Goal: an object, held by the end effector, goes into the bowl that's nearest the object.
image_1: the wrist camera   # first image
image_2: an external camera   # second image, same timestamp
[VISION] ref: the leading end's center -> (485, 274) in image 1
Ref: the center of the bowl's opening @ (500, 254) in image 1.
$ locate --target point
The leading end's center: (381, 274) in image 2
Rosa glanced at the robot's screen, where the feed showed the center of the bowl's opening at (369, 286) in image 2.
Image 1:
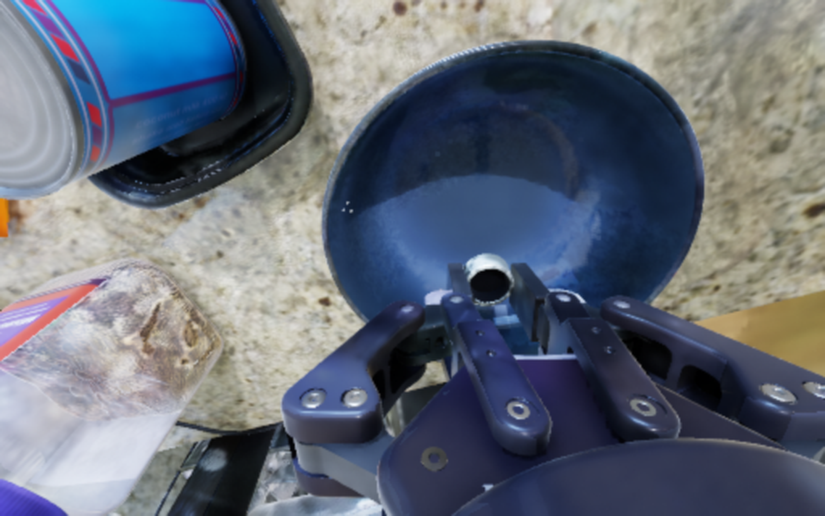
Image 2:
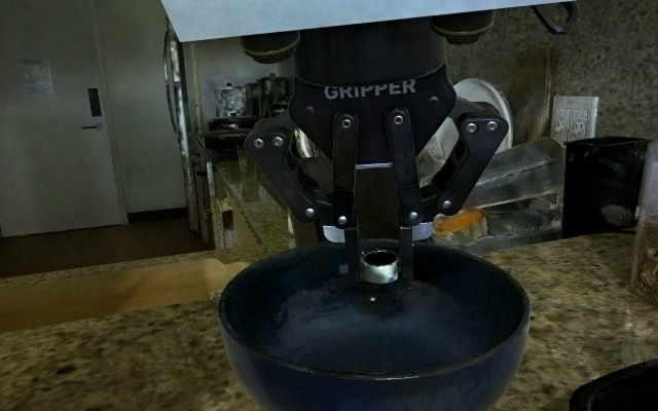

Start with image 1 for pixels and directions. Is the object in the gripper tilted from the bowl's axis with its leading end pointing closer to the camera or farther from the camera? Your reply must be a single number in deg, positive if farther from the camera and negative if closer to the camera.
4

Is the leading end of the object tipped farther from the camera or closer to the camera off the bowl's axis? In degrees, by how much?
Farther, 4°

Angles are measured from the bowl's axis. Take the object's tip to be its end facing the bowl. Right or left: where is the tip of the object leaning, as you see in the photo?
left

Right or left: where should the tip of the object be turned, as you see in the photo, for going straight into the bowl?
right

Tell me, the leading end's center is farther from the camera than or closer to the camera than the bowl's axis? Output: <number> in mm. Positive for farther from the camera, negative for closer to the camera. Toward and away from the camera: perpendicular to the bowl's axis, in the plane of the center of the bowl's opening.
7.5

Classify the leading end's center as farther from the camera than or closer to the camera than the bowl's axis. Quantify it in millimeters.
Farther, 7.5 mm

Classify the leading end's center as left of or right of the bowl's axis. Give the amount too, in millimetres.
Left, 9.5 mm
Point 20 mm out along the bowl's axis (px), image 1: (507, 279)
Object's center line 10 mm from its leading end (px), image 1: (488, 285)
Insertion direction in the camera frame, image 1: [0.05, -0.56, 0.82]
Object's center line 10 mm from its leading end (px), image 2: (380, 259)
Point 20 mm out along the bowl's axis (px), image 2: (369, 254)
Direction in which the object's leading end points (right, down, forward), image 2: [0.09, 0.94, 0.34]
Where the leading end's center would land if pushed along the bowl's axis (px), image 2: (381, 279)
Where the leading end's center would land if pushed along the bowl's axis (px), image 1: (484, 270)
